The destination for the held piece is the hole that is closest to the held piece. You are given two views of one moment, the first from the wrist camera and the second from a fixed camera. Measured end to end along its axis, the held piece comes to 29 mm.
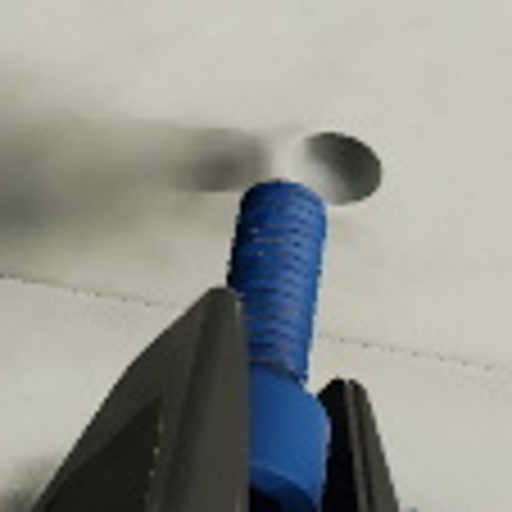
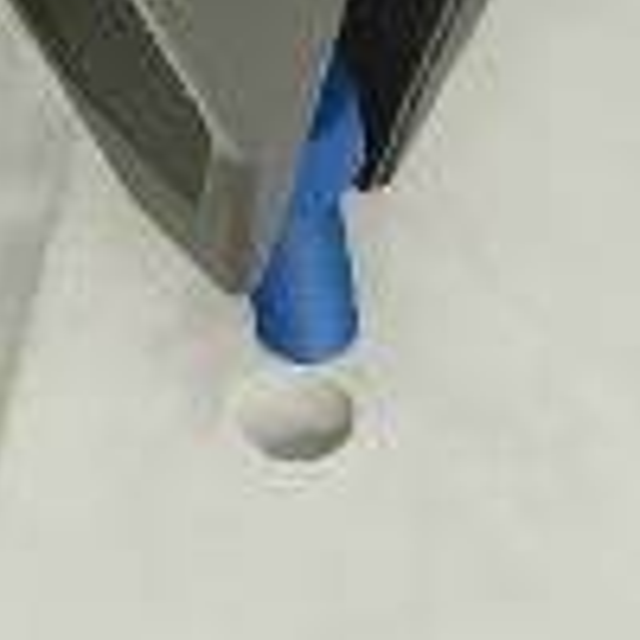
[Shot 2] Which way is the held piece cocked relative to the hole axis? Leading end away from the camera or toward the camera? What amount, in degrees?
0°
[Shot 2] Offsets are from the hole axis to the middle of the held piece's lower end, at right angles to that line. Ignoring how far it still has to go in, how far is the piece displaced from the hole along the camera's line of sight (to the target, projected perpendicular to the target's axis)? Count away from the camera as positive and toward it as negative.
+3.9 mm
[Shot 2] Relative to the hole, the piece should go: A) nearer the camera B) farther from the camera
A
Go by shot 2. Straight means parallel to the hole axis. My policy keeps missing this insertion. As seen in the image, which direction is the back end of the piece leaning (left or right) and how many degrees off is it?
Left, 6 degrees
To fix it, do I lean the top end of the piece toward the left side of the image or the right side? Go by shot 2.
Right side
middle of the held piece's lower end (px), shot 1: (283,209)
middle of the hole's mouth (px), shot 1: (333,170)
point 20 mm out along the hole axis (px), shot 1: (309,340)
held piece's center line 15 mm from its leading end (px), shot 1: (261,354)
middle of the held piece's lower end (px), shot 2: (307,326)
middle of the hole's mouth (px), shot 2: (296,414)
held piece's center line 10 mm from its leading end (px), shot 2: (294,247)
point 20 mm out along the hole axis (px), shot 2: (297,256)
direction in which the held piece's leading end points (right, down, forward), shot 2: [0.19, 0.59, 0.79]
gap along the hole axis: 6.2 mm
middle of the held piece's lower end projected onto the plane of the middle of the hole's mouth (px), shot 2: (307,374)
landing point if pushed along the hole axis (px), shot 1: (292,161)
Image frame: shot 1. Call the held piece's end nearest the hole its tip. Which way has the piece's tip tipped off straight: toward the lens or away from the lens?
Toward the lens, by 6°.
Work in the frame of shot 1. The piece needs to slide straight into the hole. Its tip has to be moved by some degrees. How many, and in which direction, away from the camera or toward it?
6 degrees, away from the camera.
